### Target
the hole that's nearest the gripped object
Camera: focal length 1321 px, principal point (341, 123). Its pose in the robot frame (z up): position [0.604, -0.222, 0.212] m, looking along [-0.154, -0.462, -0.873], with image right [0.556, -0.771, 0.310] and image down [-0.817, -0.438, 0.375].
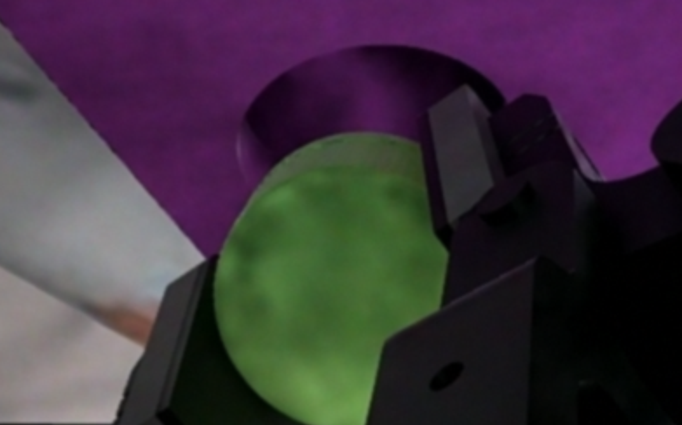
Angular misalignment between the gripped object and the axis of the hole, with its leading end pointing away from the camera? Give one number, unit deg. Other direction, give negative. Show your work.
If it were straight, the gripped object would be seen about 51° from end-on
It's seen about 18° from end-on
Its back end leans 51 - 18 = 33° toward the camera, so its leading end points away from the camera
Answer: 33

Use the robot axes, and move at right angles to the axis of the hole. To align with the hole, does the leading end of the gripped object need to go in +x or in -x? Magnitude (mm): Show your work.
Move right ≈ 2.0 mm, along [0.60, -0.74, 0.31]
Move away from the camera ≈ -4.4 mm, along [-0.66, -0.68, -0.33]
x: 2.0 × 0.6 + -4.4 × -0.66 = 4.1 mm
Answer: 4.1 mm +x

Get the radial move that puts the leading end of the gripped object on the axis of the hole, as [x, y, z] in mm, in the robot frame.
[4.1, 1.5, 2.1]

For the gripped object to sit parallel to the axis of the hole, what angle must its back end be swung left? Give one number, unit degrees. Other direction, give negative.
-6

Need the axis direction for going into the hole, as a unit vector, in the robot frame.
[0.45, 0.00, -0.89]

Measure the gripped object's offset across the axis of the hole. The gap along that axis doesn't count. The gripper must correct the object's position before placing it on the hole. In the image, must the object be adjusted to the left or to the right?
To the right

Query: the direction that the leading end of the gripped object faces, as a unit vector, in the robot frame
[0.07, -0.45, -0.89]

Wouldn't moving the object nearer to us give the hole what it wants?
Yes

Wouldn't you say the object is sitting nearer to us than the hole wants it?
No
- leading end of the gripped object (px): (366, 258)
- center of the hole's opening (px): (377, 149)
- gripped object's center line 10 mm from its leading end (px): (357, 285)
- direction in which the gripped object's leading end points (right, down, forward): [0.11, -0.19, 0.98]
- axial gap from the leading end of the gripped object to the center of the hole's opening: 13.3 mm
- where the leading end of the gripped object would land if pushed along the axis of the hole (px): (362, 175)
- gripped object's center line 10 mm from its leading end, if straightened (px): (370, 328)
